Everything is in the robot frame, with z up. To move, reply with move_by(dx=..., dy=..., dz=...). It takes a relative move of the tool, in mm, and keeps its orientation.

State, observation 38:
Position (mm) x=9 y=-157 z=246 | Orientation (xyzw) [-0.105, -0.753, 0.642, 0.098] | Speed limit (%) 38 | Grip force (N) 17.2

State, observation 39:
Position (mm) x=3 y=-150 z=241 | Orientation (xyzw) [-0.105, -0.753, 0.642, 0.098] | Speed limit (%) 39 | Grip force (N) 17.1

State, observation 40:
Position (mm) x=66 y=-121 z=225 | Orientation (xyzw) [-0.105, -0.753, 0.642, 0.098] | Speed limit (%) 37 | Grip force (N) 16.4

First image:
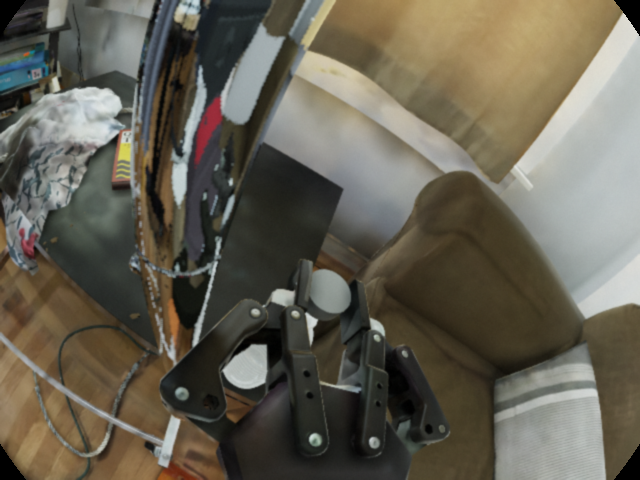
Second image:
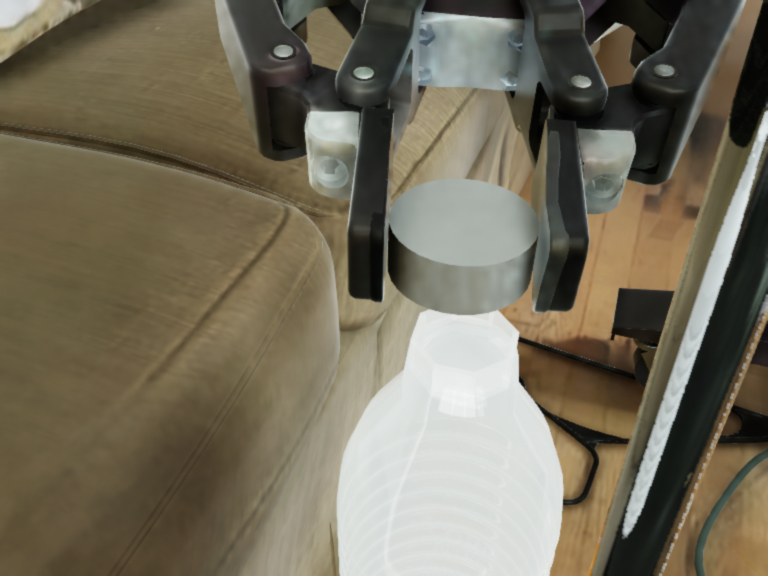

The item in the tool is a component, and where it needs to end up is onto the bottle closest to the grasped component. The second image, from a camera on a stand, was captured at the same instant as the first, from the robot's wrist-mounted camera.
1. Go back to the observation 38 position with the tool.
move_by(dx=-57, dy=-36, dz=21)
